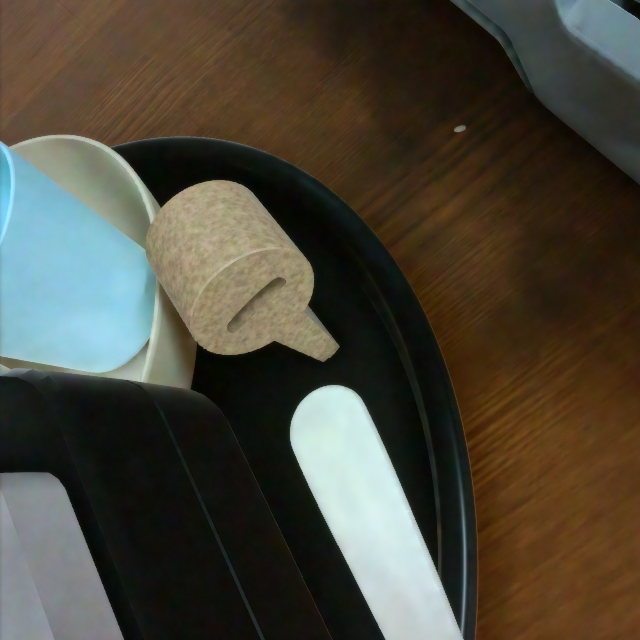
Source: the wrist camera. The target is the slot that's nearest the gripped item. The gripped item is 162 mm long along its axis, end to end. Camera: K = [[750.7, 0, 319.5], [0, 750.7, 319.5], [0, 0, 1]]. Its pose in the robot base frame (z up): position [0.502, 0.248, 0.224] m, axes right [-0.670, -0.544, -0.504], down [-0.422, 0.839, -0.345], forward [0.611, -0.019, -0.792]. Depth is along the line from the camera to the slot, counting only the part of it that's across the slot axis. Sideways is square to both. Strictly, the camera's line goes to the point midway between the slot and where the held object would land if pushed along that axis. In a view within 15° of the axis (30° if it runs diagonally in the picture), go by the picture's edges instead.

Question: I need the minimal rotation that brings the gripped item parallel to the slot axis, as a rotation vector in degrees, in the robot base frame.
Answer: [-1, -2, 8]
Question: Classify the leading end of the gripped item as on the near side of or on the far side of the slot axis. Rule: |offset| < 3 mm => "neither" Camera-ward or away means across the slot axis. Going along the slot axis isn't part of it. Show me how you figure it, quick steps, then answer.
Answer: Leading end at x=311, y=393, slot at x=254, y=304
Gap along the axis ≈ 43.5 mm
Pushed straight in, it lands at x=240, y=291
Its miss has a component of 18.7 px to the near side
Scale that way ≈ 2.18 px/mm
Offset = 18.7 / 2.18 = 8.6 mm
Final answer: Near side
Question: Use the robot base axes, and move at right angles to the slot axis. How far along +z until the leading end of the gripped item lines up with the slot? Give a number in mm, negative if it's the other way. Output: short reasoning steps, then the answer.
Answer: Move right ≈ 1.3 mm, along [-0.27, -0.93, -0.26]
Move to the far side ≈ 8.6 mm, along [0.07, 0.25, -0.96]
z: 1.3 × -0.26 + 8.6 × -0.96 = -8.6 mm
Final answer: -8.6
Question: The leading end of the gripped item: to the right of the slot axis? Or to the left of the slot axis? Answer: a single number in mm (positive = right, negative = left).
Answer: -1.3
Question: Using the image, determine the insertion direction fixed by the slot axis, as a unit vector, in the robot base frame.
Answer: [0.96, -0.28, 0.00]
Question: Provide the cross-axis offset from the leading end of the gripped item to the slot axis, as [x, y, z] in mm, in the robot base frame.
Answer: [0.3, 0.9, -8.6]
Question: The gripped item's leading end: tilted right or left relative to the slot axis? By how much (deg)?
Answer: Right, 8 deg
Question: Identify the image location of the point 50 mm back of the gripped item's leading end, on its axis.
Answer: x=394, y=566
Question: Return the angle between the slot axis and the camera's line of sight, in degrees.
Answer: 50 deg
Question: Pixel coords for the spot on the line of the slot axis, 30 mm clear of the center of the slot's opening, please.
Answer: x=301, y=371
